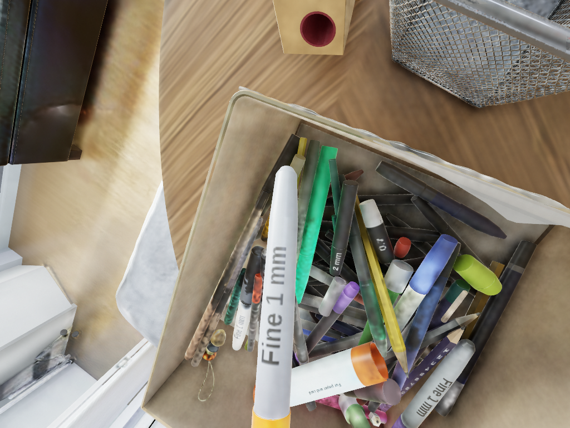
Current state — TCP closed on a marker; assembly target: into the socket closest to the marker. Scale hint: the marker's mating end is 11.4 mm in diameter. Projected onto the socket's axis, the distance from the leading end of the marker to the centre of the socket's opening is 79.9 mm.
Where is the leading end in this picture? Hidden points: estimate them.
[286, 168]

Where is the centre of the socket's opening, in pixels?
[317, 30]

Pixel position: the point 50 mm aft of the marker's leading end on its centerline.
[279, 295]

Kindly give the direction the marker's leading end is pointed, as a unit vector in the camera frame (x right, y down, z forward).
[0.06, -0.97, 0.23]

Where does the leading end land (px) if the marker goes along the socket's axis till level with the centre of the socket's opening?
[324, 17]

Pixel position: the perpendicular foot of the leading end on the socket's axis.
[281, 173]

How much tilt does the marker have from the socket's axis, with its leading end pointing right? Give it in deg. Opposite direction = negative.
-10

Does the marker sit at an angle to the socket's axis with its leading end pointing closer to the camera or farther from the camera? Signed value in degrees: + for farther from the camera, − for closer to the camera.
1

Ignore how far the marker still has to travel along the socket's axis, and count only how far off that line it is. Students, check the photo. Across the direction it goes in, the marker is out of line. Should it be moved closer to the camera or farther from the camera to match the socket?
Farther

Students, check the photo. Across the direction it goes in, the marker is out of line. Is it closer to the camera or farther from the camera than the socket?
Closer

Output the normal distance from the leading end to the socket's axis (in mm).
7 mm
